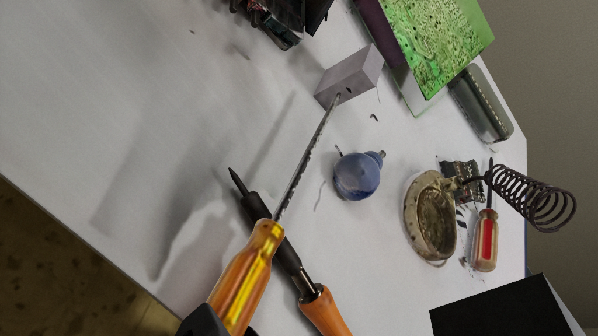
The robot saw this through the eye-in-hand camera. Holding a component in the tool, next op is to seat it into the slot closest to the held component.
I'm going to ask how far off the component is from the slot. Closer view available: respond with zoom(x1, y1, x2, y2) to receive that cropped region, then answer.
zoom(300, 30, 400, 130)
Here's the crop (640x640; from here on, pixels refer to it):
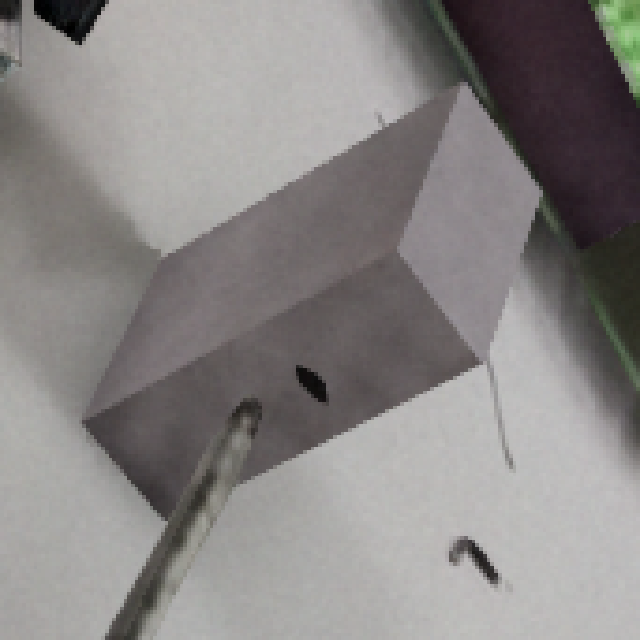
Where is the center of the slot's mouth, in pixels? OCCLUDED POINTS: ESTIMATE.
(313, 383)
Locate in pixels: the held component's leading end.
(255, 402)
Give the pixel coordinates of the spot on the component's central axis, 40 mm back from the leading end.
(142, 618)
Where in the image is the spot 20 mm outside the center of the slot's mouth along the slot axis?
(273, 480)
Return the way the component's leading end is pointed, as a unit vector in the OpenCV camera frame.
[0.37, -0.70, 0.61]
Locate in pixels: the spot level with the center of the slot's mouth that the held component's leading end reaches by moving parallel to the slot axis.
(277, 349)
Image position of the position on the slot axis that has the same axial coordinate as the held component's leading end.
(291, 436)
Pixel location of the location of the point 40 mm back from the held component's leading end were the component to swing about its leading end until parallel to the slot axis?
(163, 614)
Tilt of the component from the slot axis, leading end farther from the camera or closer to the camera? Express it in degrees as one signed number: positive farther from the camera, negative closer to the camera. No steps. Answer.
-2
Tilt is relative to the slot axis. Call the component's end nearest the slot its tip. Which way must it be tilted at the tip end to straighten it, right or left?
left
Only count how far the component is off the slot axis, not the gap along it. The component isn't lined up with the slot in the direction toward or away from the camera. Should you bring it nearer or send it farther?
Farther
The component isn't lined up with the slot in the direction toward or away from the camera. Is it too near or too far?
Too near
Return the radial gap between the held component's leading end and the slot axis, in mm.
6 mm
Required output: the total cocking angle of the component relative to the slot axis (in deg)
4°
